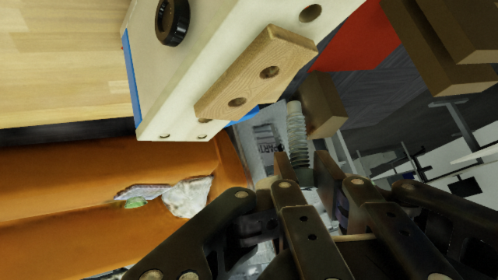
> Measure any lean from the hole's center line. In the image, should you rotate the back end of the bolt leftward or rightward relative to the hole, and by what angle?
Rightward, 13°
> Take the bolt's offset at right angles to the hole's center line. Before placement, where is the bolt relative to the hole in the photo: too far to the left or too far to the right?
It's too far to the right.
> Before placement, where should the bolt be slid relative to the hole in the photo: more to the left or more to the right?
It should be slid more to the left.
